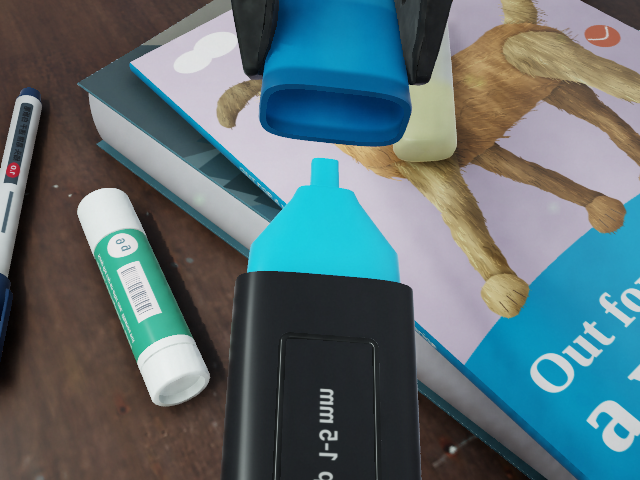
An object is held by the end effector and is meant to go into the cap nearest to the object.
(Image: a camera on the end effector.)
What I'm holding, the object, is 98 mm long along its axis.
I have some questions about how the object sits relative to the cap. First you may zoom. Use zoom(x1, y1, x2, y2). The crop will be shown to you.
zoom(160, 60, 440, 340)
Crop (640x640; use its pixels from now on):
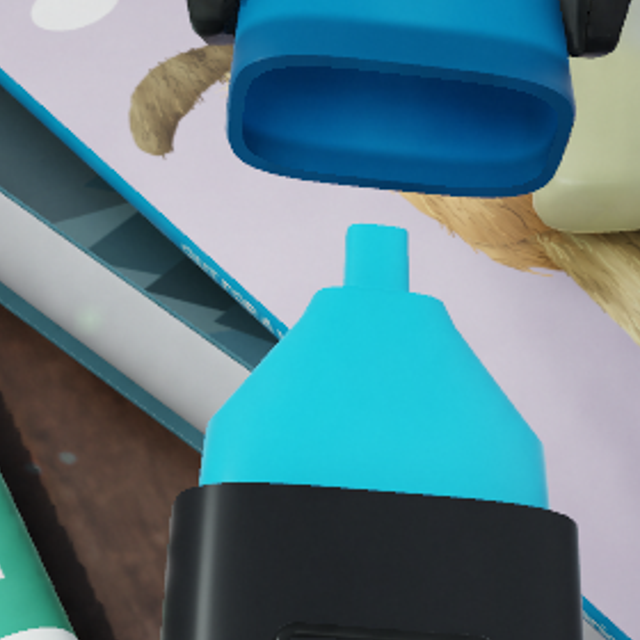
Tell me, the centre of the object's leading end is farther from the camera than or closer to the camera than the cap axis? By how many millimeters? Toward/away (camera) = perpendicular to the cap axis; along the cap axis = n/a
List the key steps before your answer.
Leading end at x=376, y=224, cap at x=399, y=129
Gap along the axis ≈ 9.3 mm
Pushed straight in, it lands at x=377, y=136
Its miss has a component of 6.5 px farther from the camera
Scale that way ≈ 9.35 px/mm
Offset = 6.5 / 9.35 = 0.7 mm
So: Farther, 0.7 mm
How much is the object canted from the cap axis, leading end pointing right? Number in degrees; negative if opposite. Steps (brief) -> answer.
Leading end at x=376, y=224
30 mm back along its center line: x=371, y=597
If it were straight, that would be at x=374, y=570
The difference has a component of 4.3 px left
At about 15.41 px/mm, that's 4.3 / 15.41 = 0.3 mm
Its rear end leans asin(0.3 / 30) = 1° that way, so its leading end points right
So: 1
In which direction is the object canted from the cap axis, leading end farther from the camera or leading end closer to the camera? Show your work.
If it were straight, the object would be seen about 47° from end-on
It's seen about 55° from end-on
Its rear end leans 55 - 47 = 8° farther from the camera, so its leading end points closer to the camera
So: Closer
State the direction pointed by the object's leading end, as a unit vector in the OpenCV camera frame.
[0.02, -0.88, 0.48]
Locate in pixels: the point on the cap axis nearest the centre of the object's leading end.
x=400, y=217
